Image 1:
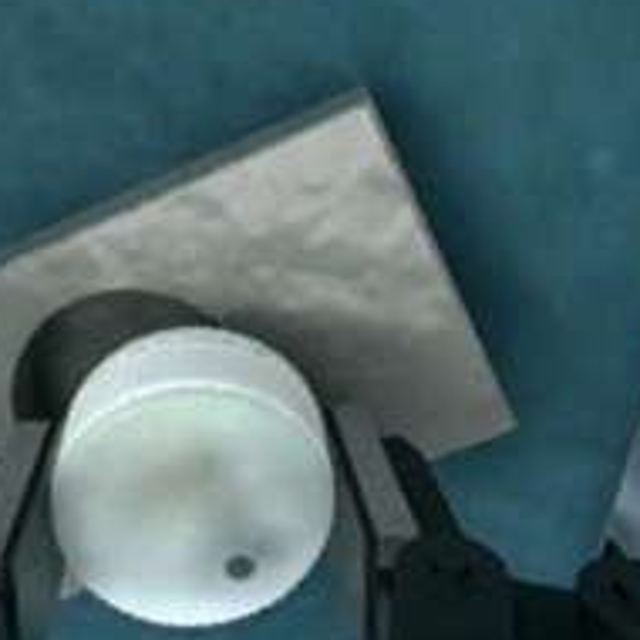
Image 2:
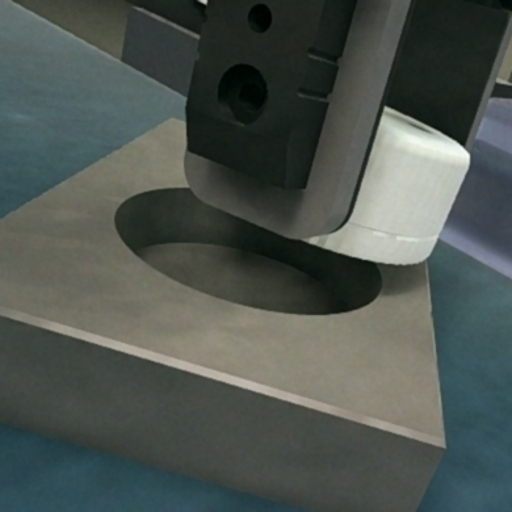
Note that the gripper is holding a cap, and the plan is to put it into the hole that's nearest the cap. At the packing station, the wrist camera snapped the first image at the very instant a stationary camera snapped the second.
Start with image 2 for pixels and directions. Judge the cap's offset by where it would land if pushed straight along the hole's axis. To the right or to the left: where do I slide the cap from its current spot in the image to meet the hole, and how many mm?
To the left, 7.3 mm
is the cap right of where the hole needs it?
yes
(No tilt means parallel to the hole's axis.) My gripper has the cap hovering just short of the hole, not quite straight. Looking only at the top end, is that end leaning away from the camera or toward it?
Away from the camera.
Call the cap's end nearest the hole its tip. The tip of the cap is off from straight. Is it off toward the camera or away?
toward
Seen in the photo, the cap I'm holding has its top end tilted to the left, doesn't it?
No
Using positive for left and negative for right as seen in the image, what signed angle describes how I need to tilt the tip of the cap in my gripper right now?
-4°
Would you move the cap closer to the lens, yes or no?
Yes
